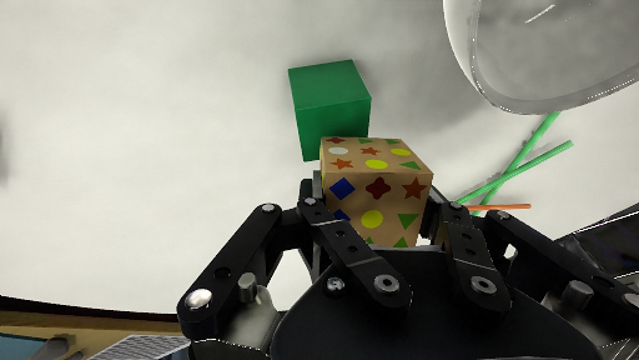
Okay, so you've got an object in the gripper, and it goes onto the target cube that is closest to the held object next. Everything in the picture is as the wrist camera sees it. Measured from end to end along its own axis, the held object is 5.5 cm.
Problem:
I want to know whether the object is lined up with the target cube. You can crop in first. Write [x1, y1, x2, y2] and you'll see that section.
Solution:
[210, 20, 460, 270]
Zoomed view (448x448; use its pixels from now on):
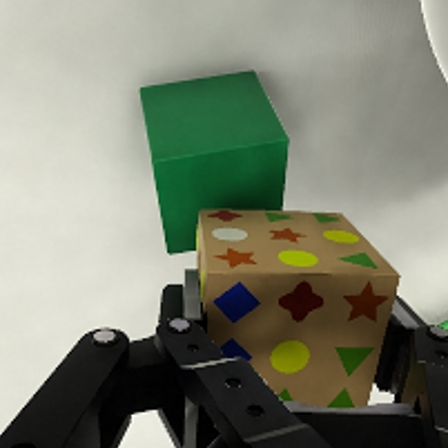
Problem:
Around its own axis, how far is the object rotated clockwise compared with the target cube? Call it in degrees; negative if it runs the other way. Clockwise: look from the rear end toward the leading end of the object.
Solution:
8.6
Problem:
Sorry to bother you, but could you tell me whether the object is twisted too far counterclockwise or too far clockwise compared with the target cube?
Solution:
Clockwise
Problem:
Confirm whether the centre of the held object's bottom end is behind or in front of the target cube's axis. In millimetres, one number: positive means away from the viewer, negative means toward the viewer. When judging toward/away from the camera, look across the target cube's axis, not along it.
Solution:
24.3
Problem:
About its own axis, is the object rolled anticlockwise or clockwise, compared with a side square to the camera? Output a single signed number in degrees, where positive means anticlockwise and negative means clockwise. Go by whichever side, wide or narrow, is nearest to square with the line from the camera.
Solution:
-22.6
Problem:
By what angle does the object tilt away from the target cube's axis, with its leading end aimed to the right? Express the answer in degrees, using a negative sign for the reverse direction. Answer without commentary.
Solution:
0.5
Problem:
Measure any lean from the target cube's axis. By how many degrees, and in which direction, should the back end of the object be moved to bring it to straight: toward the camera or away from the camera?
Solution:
24.8°, away from the camera
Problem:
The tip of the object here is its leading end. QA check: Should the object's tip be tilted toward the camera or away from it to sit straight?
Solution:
The tip should be tilted 24.8° toward the camera.
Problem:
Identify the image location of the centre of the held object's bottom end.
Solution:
(263, 274)
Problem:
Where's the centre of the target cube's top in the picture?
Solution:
(223, 203)
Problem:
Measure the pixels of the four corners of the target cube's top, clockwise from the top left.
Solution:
(150, 160), (291, 137), (281, 237), (167, 257)
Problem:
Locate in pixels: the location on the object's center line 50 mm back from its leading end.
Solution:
(288, 346)
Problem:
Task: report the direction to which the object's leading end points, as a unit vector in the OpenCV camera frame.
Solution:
[-0.02, -0.46, 0.89]
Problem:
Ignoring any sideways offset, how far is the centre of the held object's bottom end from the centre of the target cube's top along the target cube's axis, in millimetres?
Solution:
19.7 mm
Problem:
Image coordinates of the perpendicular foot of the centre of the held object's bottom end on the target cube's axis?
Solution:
(234, 239)
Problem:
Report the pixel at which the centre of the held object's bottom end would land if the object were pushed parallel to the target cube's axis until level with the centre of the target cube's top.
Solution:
(251, 239)
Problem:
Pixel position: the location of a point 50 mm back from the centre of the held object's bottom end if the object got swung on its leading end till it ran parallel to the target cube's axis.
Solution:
(302, 388)
